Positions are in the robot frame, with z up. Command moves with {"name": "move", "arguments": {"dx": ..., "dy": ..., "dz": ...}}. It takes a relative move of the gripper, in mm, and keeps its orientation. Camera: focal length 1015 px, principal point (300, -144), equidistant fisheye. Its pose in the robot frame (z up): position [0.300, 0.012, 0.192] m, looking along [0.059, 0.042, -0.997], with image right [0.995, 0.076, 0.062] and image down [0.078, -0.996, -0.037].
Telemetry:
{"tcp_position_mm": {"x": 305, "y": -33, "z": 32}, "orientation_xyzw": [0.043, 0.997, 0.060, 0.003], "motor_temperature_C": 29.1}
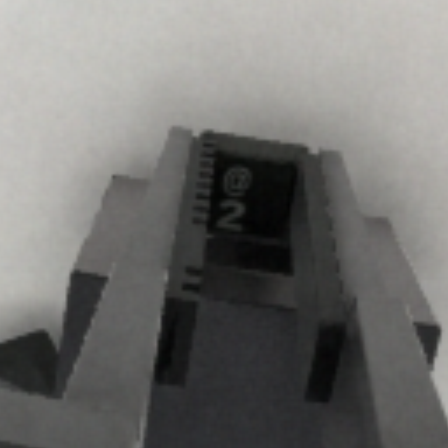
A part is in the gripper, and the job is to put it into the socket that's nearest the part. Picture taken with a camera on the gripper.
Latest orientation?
[0.043, 0.997, 0.060, 0.003]
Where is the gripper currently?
{"x": 305, "y": -33, "z": 32}
